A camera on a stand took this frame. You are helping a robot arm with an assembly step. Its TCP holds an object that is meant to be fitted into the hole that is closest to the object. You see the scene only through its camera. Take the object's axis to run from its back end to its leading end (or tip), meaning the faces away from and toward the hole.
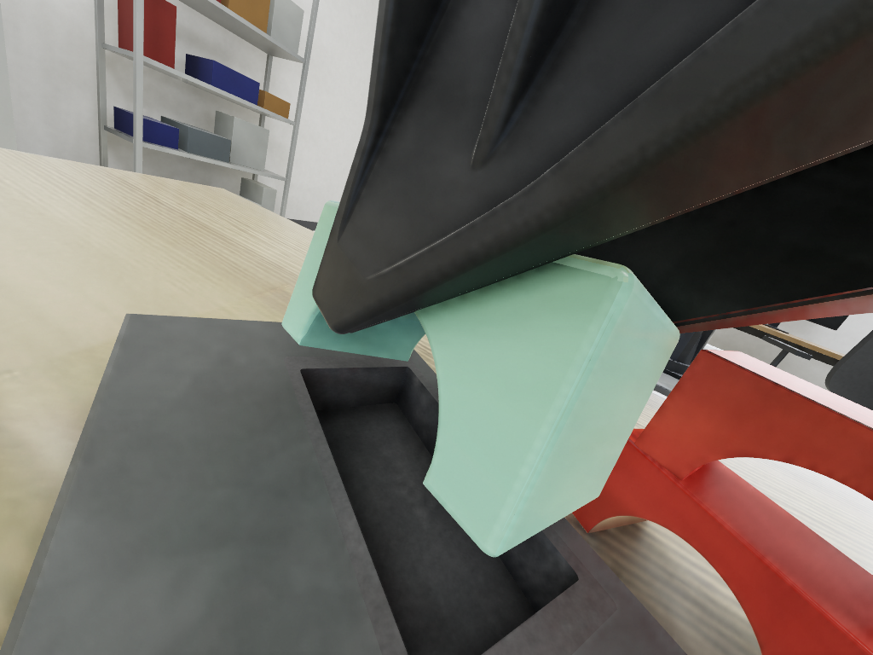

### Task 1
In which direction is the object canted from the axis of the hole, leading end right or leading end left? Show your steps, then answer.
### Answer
Leading end at (412,398)
10 mm back along its center line: (432,348)
If it were straight, that would be at (429,351)
The difference has a component of 2.0 px right
At about 5.66 px/mm, that's 2.0 / 5.66 = 0.4 mm
Its back end leans asin(0.4 / 10) = 2° that way, so its leading end points left
Final answer: Left
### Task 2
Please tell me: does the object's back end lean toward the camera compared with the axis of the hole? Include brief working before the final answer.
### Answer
If it were straight, the object would be seen about 57° from end-on
It's seen about 70° from end-on
Its back end leans 70 - 57 = 13° away from the camera, so its leading end points toward the camera
Final answer: No
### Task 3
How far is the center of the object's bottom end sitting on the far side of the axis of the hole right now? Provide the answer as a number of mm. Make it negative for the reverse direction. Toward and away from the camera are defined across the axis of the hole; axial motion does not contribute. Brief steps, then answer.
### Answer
Leading end at (412,398), hole at (412,453)
Gap along the axis ≈ 12.8 mm
Pushed straight in, it lands at (393,450)
Its miss has a component of 4.5 px toward the camera
Scale that way ≈ 3.58 px/mm
Offset = 4.5 / 3.58 = 1.3 mm
Final answer: -1.3
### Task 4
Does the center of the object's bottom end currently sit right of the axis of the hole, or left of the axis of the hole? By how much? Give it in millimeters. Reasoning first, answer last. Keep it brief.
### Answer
Leading end at (412,398), hole at (412,453)
Gap along the axis ≈ 12.8 mm
Pushed straight in, it lands at (393,450)
Its miss has a component of 19.3 px left
Scale that way ≈ 5.03 px/mm
Offset = 19.3 / 5.03 = 3.8 mm
Final answer: 3.8 mm left
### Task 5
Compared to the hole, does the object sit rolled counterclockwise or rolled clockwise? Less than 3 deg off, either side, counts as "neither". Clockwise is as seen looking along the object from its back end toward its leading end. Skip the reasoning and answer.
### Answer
Counterclockwise
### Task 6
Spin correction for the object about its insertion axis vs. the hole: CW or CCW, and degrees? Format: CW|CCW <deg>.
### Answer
CW 6
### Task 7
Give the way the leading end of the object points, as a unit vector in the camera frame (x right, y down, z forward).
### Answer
[-0.38, 0.92, 0.12]
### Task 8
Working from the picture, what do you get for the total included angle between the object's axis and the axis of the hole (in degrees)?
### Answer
14
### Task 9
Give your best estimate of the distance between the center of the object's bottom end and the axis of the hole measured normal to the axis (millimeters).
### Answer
4.0
